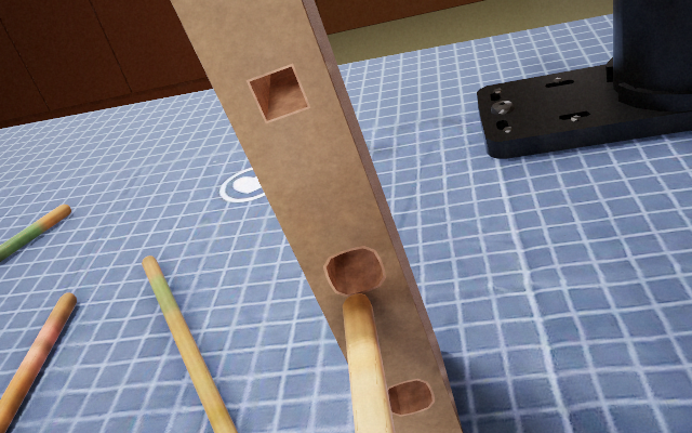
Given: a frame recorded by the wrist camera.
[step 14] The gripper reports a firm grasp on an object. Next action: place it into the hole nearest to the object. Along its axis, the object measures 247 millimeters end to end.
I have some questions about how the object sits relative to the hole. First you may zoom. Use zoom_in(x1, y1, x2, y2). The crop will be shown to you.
zoom_in(220, 180, 450, 410)
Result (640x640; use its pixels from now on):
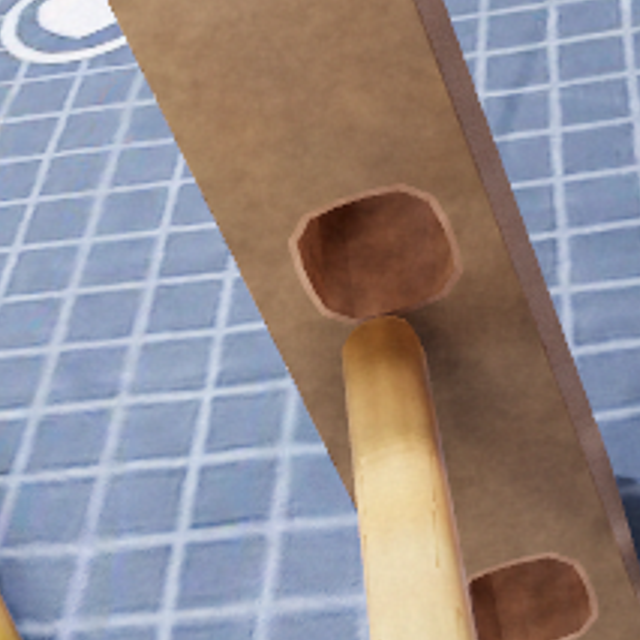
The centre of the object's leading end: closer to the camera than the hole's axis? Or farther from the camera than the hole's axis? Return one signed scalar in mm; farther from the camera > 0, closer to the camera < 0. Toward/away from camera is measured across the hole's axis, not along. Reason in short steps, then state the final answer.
Leading end at (382, 340), hole at (376, 256)
Gap along the axis ≈ 1.9 mm
Pushed straight in, it lands at (380, 326)
Its miss has a component of 70.4 px farther from the camera
Scale that way ≈ 8.81 px/mm
Offset = 70.4 / 8.81 = 8.0 mm
=> +8.0
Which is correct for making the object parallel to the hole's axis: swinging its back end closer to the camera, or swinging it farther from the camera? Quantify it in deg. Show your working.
Leading end at (382, 340)
30 mm back along its center line: (412, 557)
If it were straight, that would be at (417, 604)
The difference has a component of 44.1 px closer to the camera
At about 9.35 px/mm, that's 44.1 / 9.35 = 4.7 mm
Its back end leans asin(4.7 / 30) = 9° that way, so its leading end points farther from the camera
=> farther, 9°
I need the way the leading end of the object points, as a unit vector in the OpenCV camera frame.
[-0.06, -0.40, 0.91]
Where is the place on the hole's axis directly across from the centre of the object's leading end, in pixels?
(378, 269)
